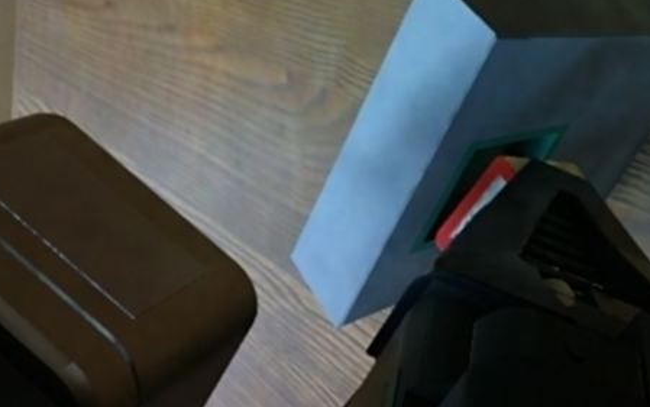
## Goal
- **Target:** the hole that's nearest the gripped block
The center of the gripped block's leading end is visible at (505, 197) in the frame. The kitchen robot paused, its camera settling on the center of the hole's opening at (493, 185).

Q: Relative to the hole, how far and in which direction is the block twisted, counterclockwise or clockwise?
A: It's twisted 10° clockwise.
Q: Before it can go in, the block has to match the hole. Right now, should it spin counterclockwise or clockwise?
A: counterclockwise
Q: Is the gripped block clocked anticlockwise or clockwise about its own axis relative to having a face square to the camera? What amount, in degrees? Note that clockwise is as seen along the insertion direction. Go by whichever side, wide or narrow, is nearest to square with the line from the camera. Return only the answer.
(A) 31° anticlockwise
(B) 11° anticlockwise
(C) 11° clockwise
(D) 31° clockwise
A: A
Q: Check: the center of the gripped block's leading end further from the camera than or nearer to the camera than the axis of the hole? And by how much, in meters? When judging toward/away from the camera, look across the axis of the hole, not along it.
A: 0.0164 m nearer
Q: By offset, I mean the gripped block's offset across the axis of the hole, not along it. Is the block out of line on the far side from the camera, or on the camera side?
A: On the camera side, 16.4 mm.
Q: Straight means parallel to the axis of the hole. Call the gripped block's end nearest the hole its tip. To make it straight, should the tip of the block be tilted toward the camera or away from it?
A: The tip should be tilted 6° toward the camera.
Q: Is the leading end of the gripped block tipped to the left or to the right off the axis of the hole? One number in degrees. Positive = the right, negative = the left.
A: 6
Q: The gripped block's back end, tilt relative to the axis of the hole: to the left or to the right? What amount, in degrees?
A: 6° left
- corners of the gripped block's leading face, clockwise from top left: (499, 151), (572, 160), (511, 235), (432, 237)
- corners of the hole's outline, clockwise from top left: (475, 150), (559, 132), (508, 215), (422, 243)
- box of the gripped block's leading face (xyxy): [432, 151, 572, 237]
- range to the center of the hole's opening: 21.0 cm
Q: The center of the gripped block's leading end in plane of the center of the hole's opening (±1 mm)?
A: no
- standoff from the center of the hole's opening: 0.0121 m
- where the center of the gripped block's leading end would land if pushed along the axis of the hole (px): (479, 166)
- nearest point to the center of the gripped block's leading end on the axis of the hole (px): (518, 215)
